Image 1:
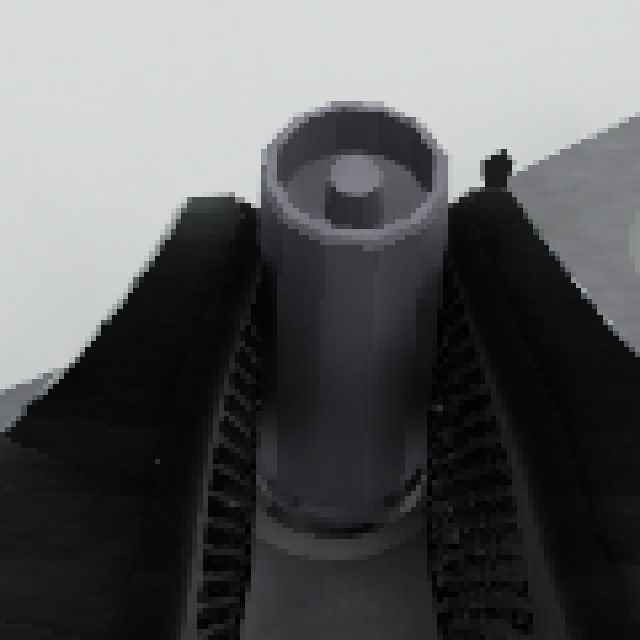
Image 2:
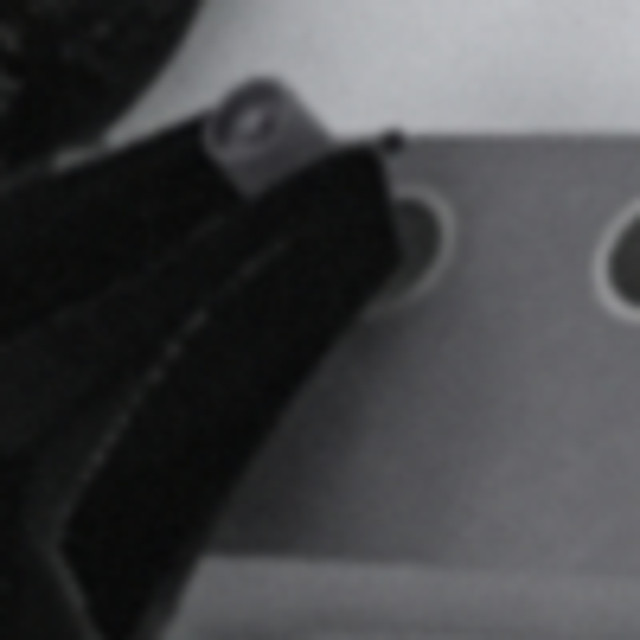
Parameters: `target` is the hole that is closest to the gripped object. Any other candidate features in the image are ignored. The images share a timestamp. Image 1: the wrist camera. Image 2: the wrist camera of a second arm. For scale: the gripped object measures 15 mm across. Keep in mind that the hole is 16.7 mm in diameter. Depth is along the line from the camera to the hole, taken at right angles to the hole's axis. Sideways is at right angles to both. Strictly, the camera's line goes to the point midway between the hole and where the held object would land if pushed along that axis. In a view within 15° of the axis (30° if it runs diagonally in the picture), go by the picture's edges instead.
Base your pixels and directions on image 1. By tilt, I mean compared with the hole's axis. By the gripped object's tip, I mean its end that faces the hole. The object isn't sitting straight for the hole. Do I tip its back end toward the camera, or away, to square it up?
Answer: Toward

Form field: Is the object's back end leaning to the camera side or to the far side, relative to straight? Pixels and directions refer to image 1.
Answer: The back end leans 1.6° to the far side.

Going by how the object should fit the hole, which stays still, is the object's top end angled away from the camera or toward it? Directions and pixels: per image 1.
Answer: The top end is angled 1.6 degrees away from the camera.

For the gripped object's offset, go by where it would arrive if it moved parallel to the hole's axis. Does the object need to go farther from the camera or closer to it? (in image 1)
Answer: Farther from the camera, by 2.3 mm.

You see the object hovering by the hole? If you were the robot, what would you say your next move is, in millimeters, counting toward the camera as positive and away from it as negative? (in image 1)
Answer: -2.3 mm

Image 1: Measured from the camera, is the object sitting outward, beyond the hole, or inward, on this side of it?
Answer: Inward
